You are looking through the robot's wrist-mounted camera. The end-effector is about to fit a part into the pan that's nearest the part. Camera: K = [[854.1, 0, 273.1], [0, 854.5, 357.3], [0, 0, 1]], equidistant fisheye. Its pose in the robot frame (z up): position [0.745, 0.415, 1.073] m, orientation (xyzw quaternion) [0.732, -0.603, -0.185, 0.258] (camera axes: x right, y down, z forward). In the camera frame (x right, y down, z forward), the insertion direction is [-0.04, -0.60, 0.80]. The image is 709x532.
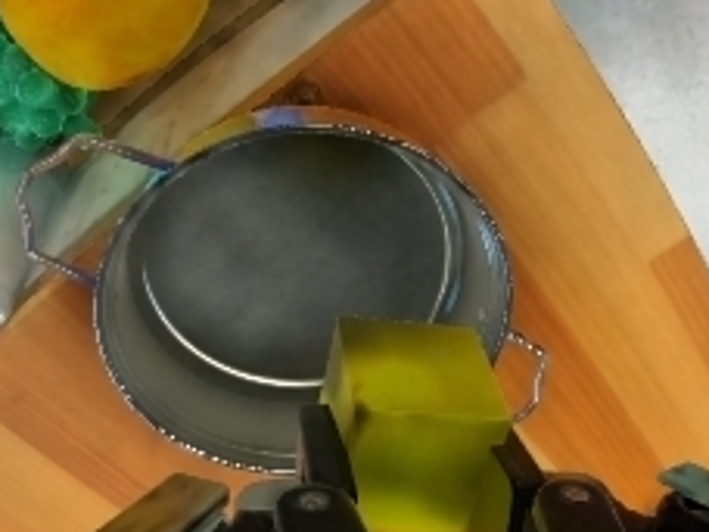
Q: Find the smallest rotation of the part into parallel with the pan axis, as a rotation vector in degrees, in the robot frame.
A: [0, -1, 0]
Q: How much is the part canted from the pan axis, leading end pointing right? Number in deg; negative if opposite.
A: -0.6
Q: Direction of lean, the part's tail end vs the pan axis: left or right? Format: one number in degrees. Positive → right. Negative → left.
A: 0.6
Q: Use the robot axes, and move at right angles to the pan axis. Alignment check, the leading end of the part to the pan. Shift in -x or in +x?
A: -x
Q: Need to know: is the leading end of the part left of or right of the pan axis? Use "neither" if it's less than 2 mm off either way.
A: right
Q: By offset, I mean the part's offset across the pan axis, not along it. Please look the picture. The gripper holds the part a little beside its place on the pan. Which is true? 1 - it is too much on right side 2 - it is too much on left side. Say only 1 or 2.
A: 1
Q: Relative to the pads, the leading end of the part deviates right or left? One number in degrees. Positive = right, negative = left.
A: -1.2
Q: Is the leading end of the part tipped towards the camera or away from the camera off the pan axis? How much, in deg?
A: 0.9 degrees away
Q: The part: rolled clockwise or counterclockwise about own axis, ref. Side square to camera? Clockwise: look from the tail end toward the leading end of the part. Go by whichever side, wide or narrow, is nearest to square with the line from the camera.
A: clockwise
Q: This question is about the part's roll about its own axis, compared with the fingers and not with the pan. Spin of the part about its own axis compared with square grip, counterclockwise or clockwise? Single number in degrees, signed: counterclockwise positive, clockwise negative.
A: -6.6
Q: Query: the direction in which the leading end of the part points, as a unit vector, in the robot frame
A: [-0.02, 0.00, -1.00]
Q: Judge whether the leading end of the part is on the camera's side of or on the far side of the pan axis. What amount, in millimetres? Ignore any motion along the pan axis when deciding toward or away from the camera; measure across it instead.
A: 2.4 mm to the camera's side
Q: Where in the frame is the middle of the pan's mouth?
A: [306, 324]
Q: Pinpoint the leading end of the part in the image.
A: [391, 382]
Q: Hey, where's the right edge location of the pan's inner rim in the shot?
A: [506, 288]
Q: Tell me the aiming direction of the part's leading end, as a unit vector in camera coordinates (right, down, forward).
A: [-0.05, -0.59, 0.81]
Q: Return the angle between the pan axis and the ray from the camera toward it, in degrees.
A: 35.0
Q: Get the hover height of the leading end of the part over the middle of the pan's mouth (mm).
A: 29.3
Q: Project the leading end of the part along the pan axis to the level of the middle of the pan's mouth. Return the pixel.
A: [372, 303]
